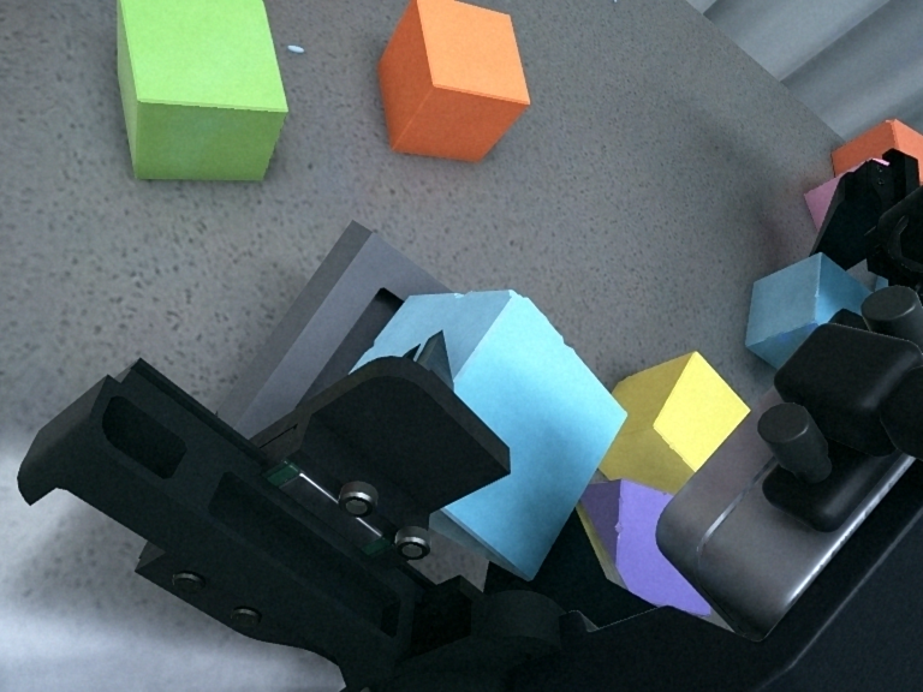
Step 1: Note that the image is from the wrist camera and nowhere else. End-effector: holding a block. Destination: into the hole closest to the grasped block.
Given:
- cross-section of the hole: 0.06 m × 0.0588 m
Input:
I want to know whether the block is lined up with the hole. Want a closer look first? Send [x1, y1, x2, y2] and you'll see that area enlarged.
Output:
[110, 190, 580, 660]
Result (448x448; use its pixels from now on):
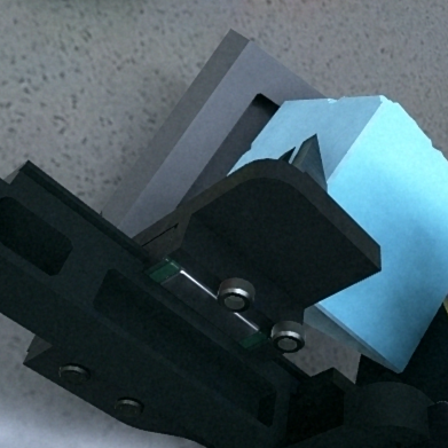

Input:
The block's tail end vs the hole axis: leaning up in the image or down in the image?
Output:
Up

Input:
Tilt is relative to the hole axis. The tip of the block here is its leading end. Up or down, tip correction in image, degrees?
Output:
Up 15°

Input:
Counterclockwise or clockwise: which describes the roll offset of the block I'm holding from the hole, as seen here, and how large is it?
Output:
Clockwise, 11°.

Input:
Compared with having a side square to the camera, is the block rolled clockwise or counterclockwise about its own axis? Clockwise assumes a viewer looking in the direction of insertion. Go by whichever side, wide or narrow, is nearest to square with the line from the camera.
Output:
Clockwise

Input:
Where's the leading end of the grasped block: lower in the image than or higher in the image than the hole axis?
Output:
Higher

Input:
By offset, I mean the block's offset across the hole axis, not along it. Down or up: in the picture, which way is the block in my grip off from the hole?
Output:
up
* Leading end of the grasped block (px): (290, 210)
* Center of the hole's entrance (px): (272, 198)
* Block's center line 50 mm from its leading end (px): (378, 232)
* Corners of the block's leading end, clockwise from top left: (285, 99), (378, 194), (295, 318), (183, 229)
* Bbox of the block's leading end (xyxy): [183, 99, 378, 318]
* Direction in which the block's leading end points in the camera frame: [-0.56, -0.04, 0.83]
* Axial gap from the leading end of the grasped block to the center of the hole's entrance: 16.3 mm
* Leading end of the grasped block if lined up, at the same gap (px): (286, 216)
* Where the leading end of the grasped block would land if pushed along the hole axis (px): (276, 192)
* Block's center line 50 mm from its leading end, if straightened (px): (349, 284)
